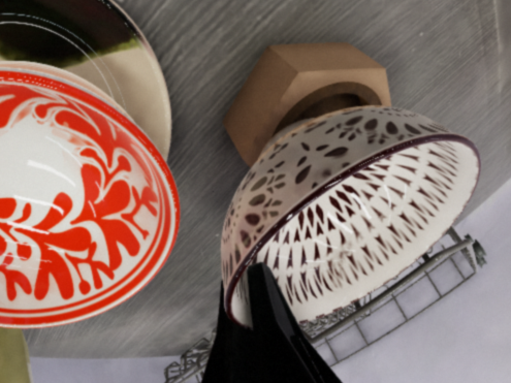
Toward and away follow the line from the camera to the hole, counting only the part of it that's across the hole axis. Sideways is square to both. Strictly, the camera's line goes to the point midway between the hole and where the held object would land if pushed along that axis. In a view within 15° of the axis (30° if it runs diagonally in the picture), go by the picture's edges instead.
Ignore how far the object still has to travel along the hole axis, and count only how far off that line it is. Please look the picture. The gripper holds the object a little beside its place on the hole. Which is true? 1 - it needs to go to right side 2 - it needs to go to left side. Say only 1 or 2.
1
